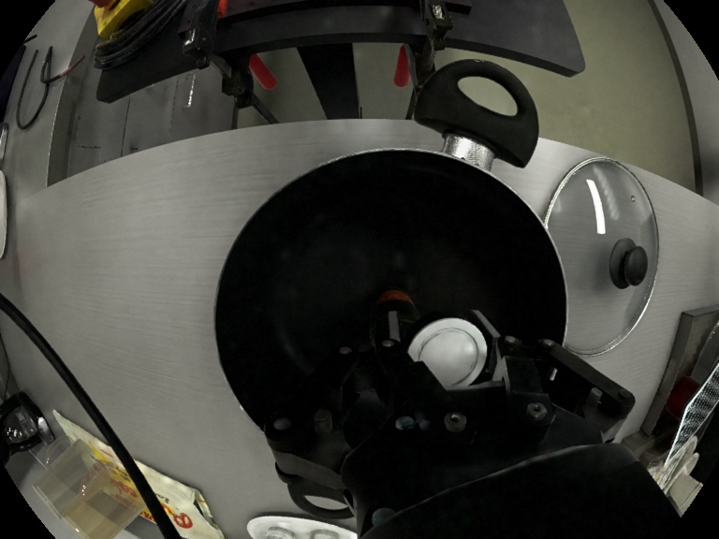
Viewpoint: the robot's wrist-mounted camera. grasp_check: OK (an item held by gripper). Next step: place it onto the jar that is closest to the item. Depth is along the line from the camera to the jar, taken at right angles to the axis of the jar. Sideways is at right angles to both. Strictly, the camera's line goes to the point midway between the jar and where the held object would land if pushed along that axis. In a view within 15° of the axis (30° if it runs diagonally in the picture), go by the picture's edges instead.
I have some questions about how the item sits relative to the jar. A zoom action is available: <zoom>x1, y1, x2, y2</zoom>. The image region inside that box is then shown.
<zoom>360, 230, 520, 390</zoom>
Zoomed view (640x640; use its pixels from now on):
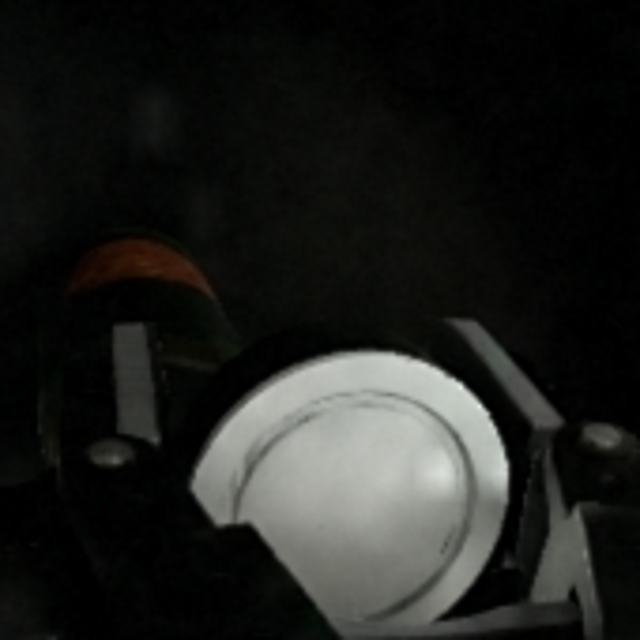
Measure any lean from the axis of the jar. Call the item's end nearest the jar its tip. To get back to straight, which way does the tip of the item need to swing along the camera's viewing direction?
Toward the camera
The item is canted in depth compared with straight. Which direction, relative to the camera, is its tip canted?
Away from the camera
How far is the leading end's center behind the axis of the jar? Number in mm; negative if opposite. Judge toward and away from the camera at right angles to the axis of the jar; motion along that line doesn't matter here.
-7.1
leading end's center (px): [323, 469]
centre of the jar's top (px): [164, 459]
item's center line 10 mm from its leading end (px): [341, 500]
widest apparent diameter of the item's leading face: 307 px
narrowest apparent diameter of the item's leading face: 270 px
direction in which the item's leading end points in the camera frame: [0.05, -0.11, 0.99]
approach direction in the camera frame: [0.03, -0.16, 0.99]
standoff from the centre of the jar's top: 35.8 mm
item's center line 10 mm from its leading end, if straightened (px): [342, 504]
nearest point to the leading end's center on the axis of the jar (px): [192, 571]
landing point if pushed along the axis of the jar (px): [269, 374]
